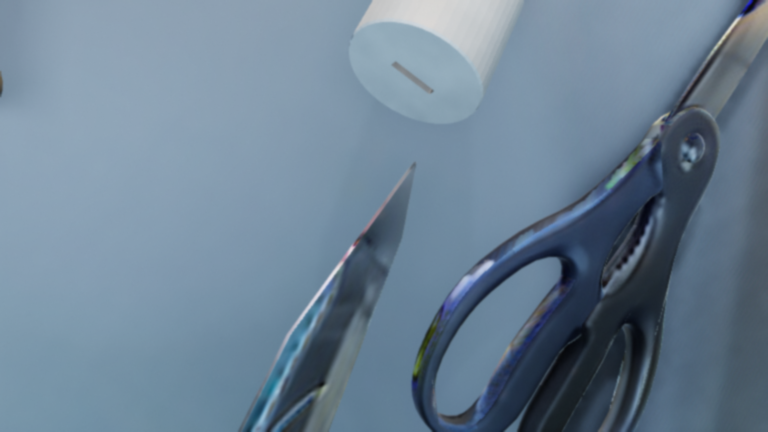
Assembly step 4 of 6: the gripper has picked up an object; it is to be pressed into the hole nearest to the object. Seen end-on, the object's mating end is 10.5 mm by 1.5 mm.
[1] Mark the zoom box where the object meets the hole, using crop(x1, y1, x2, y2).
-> crop(170, 30, 530, 390)
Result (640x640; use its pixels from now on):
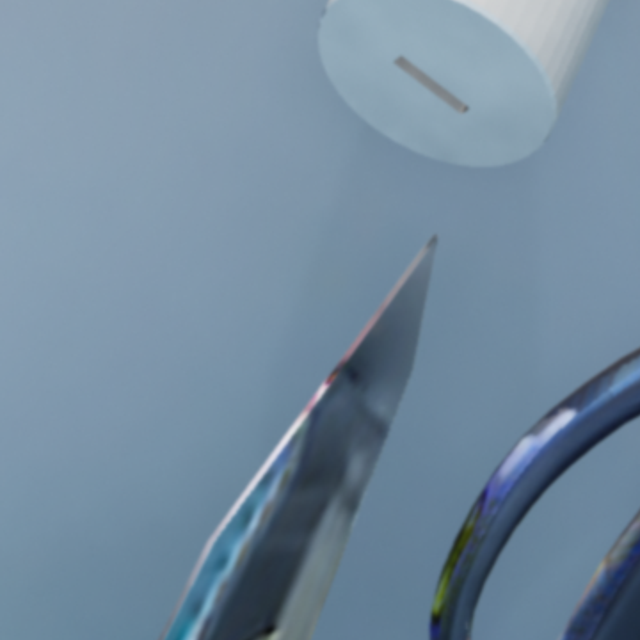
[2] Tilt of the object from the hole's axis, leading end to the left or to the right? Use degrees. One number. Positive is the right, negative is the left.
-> -1
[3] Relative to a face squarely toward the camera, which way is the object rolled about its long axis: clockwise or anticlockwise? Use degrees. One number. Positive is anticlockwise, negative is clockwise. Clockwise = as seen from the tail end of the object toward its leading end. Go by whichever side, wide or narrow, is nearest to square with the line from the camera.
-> -34
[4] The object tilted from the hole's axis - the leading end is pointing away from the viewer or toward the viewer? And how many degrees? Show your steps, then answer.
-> If it were straight, the object would be seen about 62° from end-on
It's seen about 67° from end-on
Its tail end leans 67 - 62 = 5° away from the viewer, so its leading end points toward the viewer
Final answer: 5° toward
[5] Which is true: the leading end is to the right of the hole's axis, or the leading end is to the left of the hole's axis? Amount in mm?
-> 8.7 mm right
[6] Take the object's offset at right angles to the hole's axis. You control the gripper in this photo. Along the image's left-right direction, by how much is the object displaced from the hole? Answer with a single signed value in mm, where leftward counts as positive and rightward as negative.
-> -8.7 mm
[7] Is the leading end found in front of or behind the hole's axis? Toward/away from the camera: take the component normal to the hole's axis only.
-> behind
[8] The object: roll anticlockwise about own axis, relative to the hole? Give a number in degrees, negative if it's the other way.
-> -13
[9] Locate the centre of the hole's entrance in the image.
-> (431, 85)
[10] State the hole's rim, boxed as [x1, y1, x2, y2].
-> [393, 55, 470, 114]
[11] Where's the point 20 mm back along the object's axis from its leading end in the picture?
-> (372, 375)
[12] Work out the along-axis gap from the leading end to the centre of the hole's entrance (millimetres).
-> 16.1
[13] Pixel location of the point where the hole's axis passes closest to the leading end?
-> (381, 185)
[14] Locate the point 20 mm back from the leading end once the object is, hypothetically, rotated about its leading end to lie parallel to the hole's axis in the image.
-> (371, 370)
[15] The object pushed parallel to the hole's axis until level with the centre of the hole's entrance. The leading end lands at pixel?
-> (481, 136)
